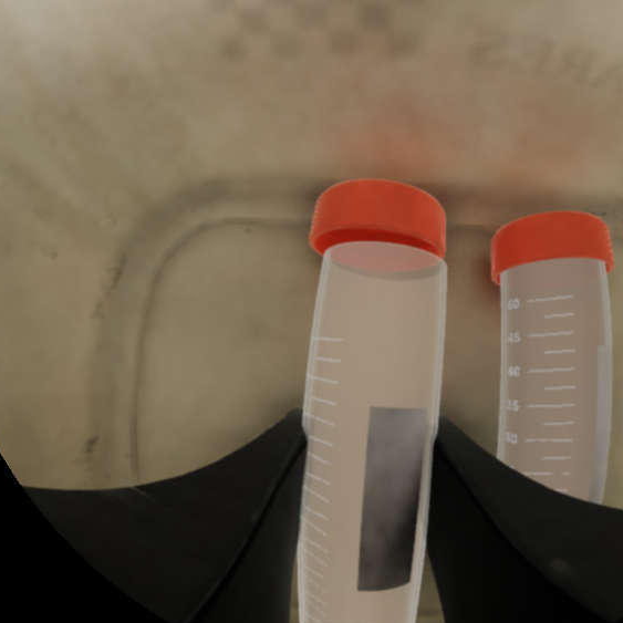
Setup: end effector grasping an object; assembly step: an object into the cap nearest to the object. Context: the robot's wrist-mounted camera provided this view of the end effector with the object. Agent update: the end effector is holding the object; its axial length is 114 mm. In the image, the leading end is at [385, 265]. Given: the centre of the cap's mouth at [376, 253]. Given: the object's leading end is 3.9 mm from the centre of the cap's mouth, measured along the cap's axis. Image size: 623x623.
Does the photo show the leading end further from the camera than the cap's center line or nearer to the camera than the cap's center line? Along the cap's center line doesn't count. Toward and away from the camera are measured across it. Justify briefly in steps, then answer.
Leading end at [385, 265], cap at [376, 253]
Gap along the axis ≈ 3.9 mm
Pushed straight in, it lands at [386, 249]
Its miss has a component of 4.3 px nearer to the camera
Scale that way ≈ 1.28 px/mm
Offset = 4.3 / 1.28 = 3.4 mm
=> nearer

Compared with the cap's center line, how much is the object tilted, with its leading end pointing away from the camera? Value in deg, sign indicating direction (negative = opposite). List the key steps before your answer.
Leading end at [385, 265]
50 mm back along its center line: [366, 473]
If it were straight, that would be at [369, 472]
The difference has a component of 1.5 px nearer to the camera
At about 1.39 px/mm, that's 1.5 / 1.39 = 1.1 mm
Its tail end leans asin(1.1 / 50) = 1° that way, so its leading end points further from the camera
=> 1

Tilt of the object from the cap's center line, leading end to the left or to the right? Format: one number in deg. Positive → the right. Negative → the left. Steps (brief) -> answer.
Leading end at [385, 265]
50 mm back along its center line: [366, 473]
If it were straight, that would be at [369, 472]
The difference has a component of 3.2 px to the left
At about 4.54 px/mm, that's 3.2 / 4.54 = 0.7 mm
Its tail end leans asin(0.7 / 50) = 1° that way, so its leading end points to the right
=> 1
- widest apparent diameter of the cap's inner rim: 126 px
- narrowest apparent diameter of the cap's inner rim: 40 px
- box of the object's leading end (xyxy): [324, 241, 447, 281]
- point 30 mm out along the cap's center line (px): [365, 372]
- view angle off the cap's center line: 72°
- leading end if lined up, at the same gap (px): [374, 267]
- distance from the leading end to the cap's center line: 4.1 mm
